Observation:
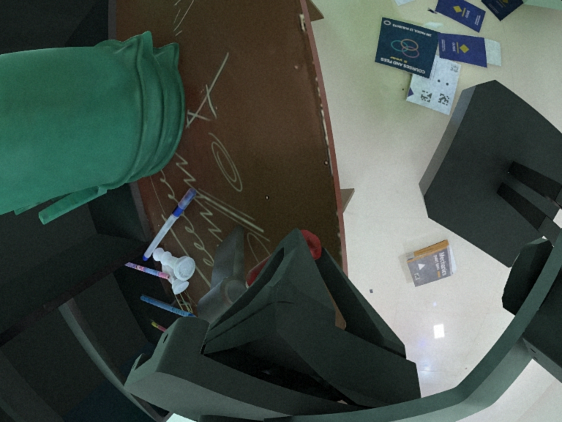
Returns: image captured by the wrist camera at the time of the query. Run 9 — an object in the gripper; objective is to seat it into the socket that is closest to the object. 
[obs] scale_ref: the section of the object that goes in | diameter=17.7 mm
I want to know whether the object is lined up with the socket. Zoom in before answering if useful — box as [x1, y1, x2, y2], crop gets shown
[170, 240, 270, 340]
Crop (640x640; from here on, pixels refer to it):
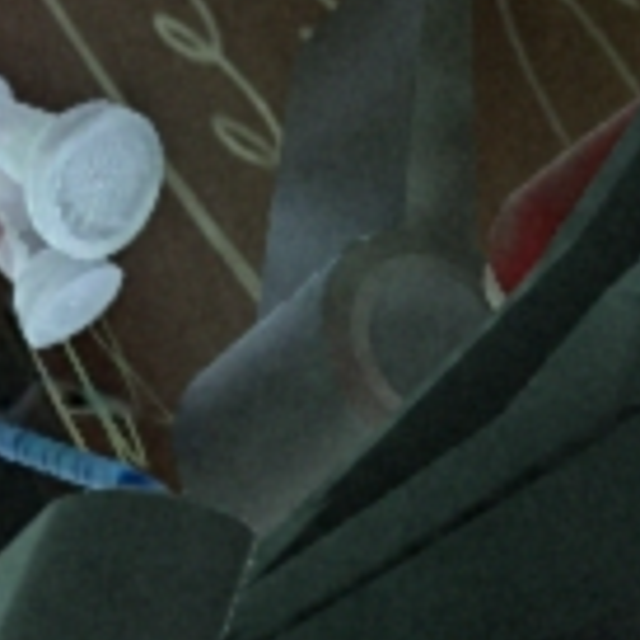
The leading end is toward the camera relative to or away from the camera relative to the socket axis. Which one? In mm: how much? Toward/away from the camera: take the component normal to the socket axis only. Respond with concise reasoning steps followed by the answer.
Leading end at (515,288), socket at (439,345)
Gap along the axis ≈ 12.7 mm
Pushed straight in, it lands at (458,329)
Its miss has a component of 24.4 px away from the camera
Scale that way ≈ 6.55 px/mm
Offset = 24.4 / 6.55 = 3.7 mm
So: Away, 3.7 mm
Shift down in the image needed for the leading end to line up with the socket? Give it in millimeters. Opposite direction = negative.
0.2
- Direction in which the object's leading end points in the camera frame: [-0.60, 0.55, 0.58]
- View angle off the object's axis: 39°
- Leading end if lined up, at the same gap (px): (496,305)
